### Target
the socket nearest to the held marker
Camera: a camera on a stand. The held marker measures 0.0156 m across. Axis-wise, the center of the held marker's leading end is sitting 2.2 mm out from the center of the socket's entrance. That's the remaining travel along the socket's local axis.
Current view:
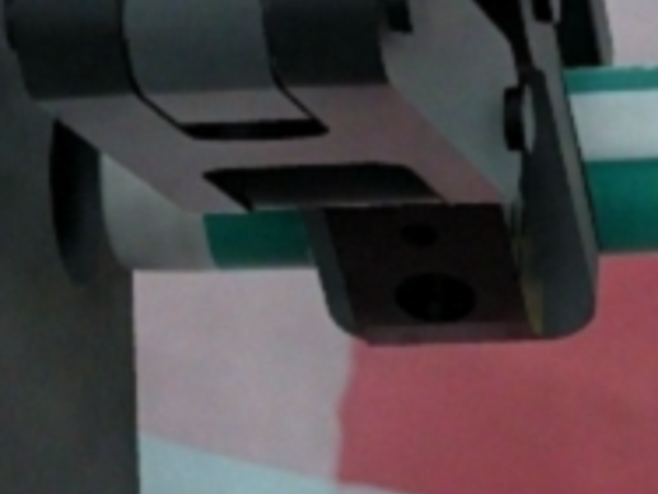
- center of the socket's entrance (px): (76, 190)
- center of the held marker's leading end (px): (115, 185)
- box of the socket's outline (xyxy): [50, 93, 101, 288]
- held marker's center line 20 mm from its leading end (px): (349, 174)
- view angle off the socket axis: 75.1 deg
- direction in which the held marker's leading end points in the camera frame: [-0.96, 0.06, 0.28]
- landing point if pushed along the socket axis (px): (90, 186)
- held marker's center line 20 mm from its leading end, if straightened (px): (348, 172)
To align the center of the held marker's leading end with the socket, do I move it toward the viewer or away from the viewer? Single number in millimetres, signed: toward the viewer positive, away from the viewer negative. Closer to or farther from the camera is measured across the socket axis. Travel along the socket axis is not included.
4.6
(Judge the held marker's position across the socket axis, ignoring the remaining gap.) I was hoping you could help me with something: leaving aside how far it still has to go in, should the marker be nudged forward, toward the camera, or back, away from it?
forward
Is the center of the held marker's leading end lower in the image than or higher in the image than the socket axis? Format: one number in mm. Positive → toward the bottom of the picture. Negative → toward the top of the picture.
-0.3
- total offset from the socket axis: 4.6 mm
